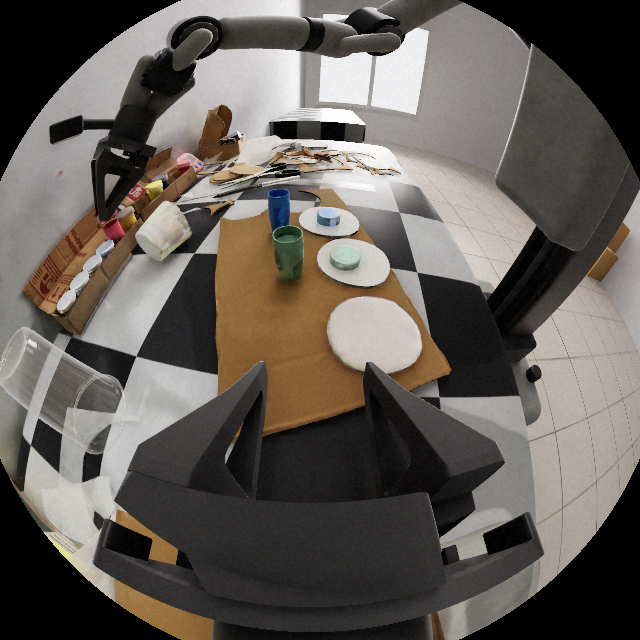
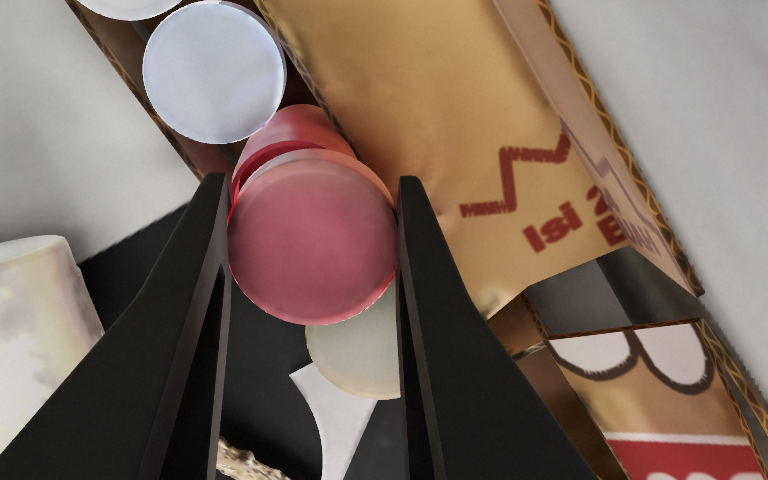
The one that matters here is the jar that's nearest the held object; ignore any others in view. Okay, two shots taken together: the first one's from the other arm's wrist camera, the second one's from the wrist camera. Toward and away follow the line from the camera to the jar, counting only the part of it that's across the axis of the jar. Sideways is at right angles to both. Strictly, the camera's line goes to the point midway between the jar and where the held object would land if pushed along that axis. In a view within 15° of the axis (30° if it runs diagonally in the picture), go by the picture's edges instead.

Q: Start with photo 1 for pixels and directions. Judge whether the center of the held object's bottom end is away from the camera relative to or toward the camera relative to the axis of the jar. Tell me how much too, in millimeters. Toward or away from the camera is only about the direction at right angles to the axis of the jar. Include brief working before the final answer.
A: Photo 1: leading end at (108, 217), jar at (109, 224)
Photo 2: leading end at (315, 230), jar at (295, 205)
Let g be the gap along the axis, d the offset away from photo 1's camera, and s the offset to the right in photo 1
s ≈ 1.9 mm
In photo 1 it looks 9.8 mm out along the axis: 0.96 g + 0.29 d = 9.8
In photo 2 it looks 4.3 mm across the axis (right is positive): 1.0 d + 0.08 s = 4.3
Solving: g = 9.0 mm, d = 4.1 mm
Final answer: away, 4.1 mm

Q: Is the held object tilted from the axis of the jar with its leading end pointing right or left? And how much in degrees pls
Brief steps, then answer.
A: Leading end at (108, 217)
10 mm back along its center line: (105, 211)
If it were straight, that would be at (105, 211)
The difference has a component of 0.1 px left
At about 0.74 px/mm, that's 0.1 / 0.74 = 0.1 mm
Its tail end leans asin(0.1 / 10) = 1° that way, so its leading end points right
Final answer: right, 1°
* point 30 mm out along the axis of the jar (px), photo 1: (101, 205)
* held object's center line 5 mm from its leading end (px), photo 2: (313, 238)
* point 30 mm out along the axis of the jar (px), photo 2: (287, 257)
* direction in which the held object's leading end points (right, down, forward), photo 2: [-0.03, -0.30, 0.95]
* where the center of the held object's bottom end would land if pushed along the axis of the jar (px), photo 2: (316, 216)
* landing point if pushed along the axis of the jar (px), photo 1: (110, 222)
